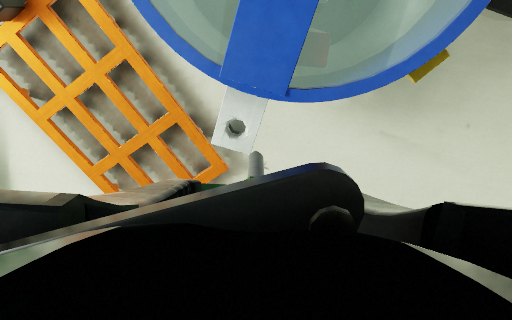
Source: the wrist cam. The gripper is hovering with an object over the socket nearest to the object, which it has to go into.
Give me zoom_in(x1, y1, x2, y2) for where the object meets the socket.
zoom_in(180, 100, 280, 200)
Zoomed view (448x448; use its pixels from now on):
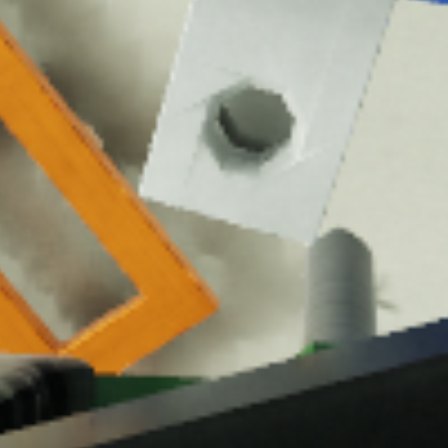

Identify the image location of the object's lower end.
(339, 236)

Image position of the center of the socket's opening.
(255, 129)

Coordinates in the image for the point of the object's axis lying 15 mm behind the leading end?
(339, 322)

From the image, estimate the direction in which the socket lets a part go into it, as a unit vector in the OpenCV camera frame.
[0.00, -0.40, 0.91]

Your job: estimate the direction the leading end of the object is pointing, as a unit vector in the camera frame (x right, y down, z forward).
[0.00, -0.48, 0.88]

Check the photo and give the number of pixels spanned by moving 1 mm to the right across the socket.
10.5

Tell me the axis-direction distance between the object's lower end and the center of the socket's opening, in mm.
13.0 mm

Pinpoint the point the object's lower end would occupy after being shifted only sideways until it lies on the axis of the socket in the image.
(248, 176)

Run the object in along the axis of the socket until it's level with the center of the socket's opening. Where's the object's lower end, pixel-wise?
(339, 184)

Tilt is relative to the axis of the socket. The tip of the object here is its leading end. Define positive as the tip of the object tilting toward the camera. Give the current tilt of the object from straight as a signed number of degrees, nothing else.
5

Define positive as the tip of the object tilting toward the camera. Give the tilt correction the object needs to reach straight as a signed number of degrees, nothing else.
-5

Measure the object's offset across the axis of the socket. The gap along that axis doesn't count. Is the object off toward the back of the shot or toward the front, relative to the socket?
Toward the back

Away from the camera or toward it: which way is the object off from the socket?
away

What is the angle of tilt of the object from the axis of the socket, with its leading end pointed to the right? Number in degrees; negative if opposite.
0
